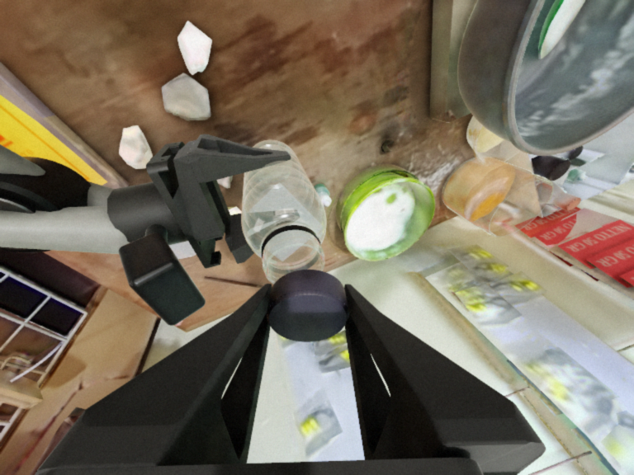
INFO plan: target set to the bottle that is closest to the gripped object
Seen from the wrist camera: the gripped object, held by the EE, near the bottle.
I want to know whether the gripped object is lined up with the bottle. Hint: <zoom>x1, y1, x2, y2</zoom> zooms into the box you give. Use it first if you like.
<zoom>230, 210, 360, 340</zoom>
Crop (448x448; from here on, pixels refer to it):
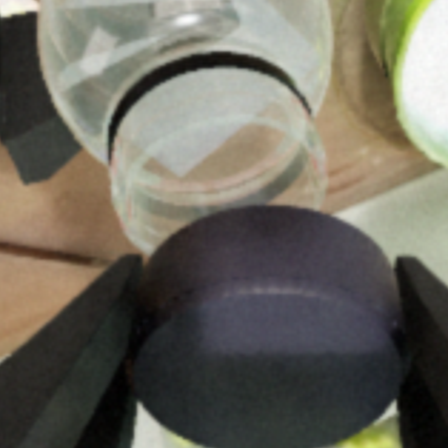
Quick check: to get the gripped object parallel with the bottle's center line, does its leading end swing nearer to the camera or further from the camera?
nearer
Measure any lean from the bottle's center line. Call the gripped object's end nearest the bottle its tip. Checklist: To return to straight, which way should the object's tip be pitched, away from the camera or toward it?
The tip should be pitched 4° toward the camera.
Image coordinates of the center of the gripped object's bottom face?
(268, 299)
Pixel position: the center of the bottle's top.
(225, 198)
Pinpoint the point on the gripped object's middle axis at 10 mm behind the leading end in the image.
(268, 357)
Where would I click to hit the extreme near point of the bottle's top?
(205, 118)
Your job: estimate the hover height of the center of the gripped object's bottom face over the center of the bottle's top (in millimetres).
22.6
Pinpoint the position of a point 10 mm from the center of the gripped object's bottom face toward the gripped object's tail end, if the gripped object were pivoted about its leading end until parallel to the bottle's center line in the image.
(283, 357)
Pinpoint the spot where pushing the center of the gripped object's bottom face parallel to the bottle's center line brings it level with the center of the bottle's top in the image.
(242, 194)
